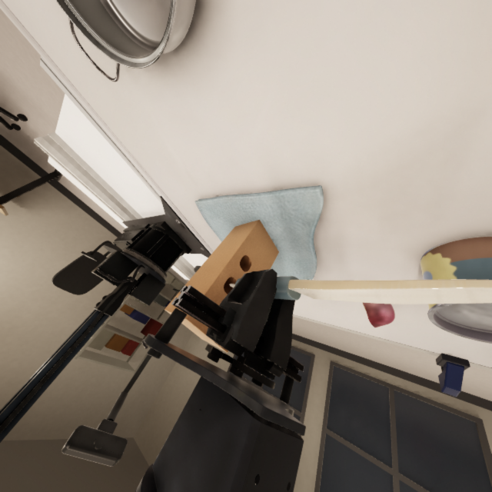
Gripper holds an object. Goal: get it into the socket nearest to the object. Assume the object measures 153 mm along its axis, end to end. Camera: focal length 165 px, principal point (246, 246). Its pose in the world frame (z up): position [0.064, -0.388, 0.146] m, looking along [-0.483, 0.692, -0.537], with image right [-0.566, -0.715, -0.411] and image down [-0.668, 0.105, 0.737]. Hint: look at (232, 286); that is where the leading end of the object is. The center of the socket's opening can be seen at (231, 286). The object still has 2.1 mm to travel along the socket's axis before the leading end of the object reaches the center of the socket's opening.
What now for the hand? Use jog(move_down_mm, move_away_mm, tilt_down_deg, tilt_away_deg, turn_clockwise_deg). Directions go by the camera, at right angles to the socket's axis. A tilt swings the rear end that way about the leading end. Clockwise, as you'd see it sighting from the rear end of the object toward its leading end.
jog(0.1, -0.1, 3, 9, 0)
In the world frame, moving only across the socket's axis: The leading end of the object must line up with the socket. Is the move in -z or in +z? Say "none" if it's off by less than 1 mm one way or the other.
none
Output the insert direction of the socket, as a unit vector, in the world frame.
[0.00, 1.00, 0.00]
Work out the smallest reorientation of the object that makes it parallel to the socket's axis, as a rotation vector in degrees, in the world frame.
[2, 0, -9]
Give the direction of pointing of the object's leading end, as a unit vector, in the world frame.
[-0.16, 0.99, -0.03]
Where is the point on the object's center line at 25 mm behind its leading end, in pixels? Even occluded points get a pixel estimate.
(249, 286)
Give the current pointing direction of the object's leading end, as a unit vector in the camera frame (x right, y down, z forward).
[-0.61, 0.19, 0.77]
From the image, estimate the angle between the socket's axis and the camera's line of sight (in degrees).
40.9°
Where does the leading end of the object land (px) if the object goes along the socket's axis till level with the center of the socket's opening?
(231, 286)
